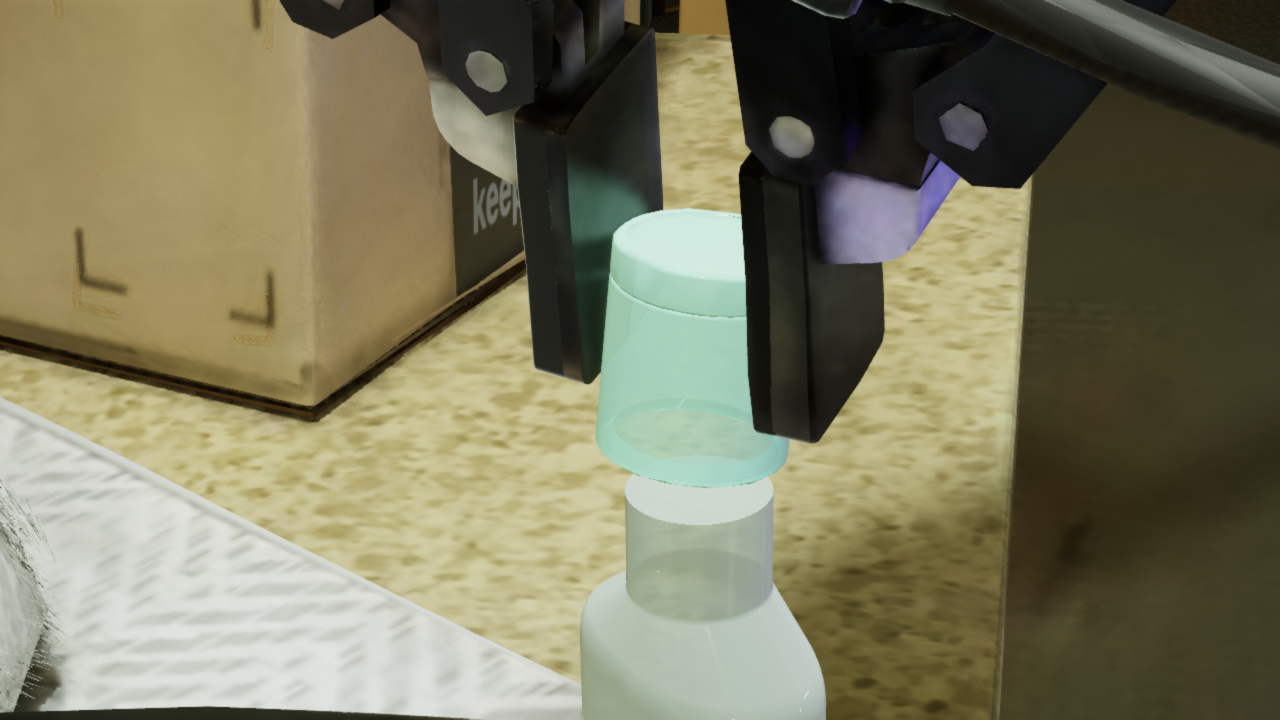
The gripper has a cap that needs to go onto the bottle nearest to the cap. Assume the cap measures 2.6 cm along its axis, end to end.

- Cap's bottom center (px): (691, 447)
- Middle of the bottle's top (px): (699, 489)
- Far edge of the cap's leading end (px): (690, 408)
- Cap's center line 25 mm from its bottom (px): (711, 245)
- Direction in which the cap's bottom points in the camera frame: [-0.08, 0.92, 0.38]
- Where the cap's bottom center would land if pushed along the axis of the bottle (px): (691, 495)
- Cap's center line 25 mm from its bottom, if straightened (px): (689, 248)
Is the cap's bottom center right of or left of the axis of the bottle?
Left
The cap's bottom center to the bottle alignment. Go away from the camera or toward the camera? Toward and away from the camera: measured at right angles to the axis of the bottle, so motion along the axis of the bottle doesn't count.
Away
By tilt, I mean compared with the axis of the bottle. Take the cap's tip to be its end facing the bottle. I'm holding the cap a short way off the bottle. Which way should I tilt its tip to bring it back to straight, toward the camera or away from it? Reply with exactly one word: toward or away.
away
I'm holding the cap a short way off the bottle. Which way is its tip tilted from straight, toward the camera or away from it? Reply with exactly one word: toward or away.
toward
